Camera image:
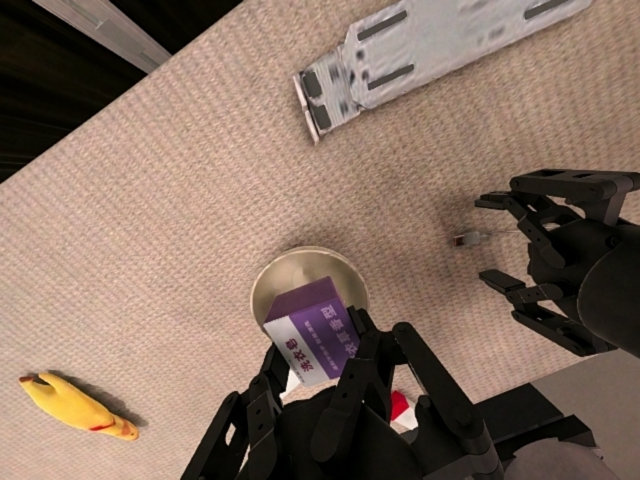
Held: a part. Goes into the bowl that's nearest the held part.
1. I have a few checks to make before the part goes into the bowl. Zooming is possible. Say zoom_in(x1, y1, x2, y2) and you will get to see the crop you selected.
zoom_in(230, 220, 450, 440)
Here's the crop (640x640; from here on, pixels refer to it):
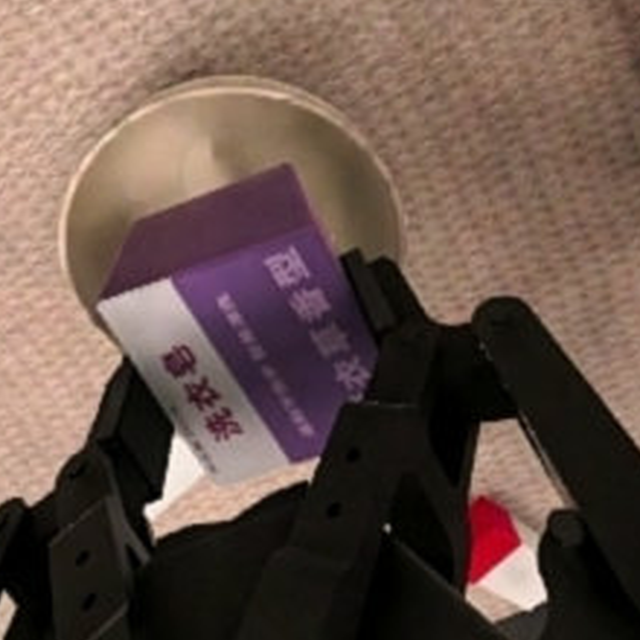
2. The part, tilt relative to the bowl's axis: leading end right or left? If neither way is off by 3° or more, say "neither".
neither
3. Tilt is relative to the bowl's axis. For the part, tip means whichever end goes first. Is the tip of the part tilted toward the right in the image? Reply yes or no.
yes
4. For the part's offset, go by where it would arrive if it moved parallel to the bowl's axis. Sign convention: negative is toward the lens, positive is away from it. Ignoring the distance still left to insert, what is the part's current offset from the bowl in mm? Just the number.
6.7
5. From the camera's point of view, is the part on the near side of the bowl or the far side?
The far side.
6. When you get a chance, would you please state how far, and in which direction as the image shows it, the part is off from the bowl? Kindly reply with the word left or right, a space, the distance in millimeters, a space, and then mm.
right 7.5 mm
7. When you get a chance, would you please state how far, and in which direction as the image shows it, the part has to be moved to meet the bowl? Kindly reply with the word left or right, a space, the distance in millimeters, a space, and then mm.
left 7.5 mm
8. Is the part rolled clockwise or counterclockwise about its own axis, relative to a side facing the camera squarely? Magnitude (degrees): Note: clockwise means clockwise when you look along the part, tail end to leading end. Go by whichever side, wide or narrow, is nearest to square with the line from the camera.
Counterclockwise, 29.0°
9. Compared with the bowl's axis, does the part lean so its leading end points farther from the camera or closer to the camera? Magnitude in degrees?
Farther, 0.1°
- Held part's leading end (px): (254, 271)
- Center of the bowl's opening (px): (233, 251)
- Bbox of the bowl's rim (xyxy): [65, 94, 399, 385]
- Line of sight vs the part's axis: 36.2°
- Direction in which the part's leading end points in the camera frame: [0.02, -0.27, 0.96]
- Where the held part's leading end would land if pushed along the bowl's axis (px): (254, 268)
